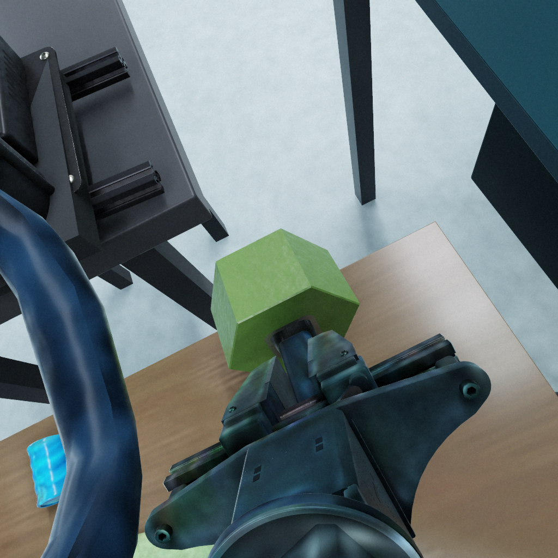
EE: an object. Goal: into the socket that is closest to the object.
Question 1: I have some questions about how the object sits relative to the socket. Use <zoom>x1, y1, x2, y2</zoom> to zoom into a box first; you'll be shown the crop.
<zoom>250, 290, 380, 420</zoom>
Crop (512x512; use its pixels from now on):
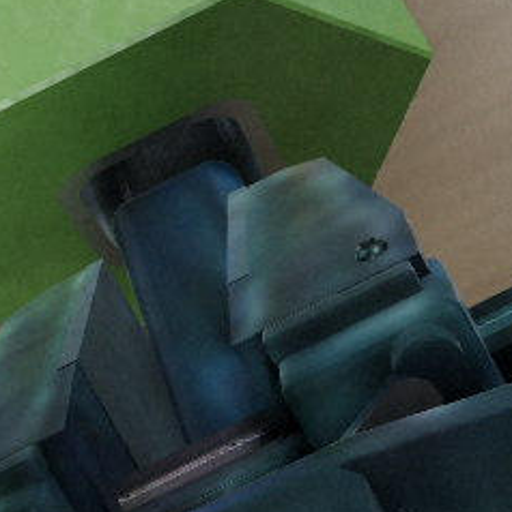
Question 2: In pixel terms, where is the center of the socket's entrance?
(175, 186)
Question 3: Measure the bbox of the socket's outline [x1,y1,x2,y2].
[70, 106, 272, 259]
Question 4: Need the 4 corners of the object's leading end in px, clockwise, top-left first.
(102, 203), (218, 144), (263, 210), (152, 265)
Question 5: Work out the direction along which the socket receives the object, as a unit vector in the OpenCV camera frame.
[-0.33, -0.70, 0.63]
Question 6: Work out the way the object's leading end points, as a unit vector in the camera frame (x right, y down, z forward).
[-0.26, -0.65, 0.71]
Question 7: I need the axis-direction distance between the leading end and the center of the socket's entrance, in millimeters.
3.2
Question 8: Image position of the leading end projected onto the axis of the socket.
(185, 208)
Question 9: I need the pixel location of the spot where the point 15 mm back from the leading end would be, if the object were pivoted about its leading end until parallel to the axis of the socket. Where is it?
(233, 315)
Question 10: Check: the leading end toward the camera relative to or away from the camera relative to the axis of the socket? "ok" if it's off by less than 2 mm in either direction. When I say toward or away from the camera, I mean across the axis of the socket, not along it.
ok
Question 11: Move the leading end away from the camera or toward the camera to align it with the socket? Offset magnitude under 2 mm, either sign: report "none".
none
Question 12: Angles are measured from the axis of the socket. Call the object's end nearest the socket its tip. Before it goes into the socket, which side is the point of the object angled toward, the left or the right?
It's angled toward the right.
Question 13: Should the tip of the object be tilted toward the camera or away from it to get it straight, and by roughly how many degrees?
Toward the camera, 6°
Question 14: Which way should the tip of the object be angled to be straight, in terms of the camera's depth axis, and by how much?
Toward the camera, 6°
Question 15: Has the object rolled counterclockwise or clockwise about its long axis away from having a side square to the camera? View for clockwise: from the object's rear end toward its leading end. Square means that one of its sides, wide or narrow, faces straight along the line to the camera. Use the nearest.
counterclockwise
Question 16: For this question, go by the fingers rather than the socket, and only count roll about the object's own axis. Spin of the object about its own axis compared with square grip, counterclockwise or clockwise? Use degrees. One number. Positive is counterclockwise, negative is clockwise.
-1
